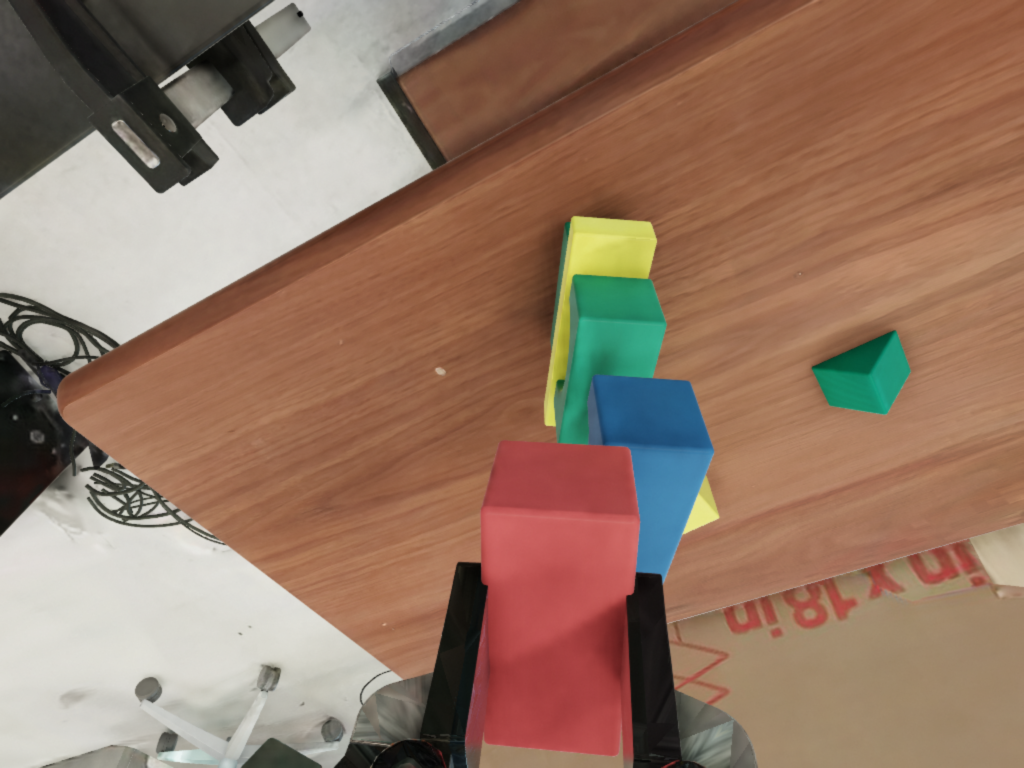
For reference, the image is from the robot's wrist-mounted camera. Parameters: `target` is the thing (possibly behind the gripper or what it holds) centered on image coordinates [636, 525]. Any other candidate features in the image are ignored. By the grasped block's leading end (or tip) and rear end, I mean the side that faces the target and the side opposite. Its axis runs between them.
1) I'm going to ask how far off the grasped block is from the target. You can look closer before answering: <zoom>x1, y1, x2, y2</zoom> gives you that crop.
<zoom>340, 258, 850, 768</zoom>
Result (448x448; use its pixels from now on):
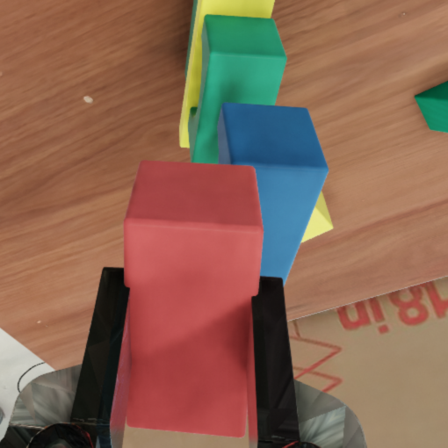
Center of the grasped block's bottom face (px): (193, 259)
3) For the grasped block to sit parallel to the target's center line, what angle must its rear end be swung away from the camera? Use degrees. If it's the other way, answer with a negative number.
18
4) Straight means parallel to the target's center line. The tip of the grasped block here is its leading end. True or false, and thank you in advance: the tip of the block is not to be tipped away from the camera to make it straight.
True
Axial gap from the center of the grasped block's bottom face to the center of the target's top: 2.1 cm
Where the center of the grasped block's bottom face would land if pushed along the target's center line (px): (188, 202)
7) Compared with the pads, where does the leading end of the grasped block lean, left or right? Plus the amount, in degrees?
0°
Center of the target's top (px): (260, 235)
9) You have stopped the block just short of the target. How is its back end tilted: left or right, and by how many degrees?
Left, 3°
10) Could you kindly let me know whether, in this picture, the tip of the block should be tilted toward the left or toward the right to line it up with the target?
The tip should be tilted toward the left.
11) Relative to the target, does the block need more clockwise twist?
Yes.
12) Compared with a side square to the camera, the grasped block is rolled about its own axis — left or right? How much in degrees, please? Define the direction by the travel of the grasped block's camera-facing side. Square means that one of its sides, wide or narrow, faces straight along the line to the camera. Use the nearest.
1° left
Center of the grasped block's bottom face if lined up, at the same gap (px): (271, 292)
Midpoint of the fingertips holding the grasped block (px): (190, 296)
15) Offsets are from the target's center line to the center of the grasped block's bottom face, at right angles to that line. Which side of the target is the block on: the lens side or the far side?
the lens side
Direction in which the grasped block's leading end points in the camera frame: [0.11, -0.37, 0.92]
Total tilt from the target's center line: 18°
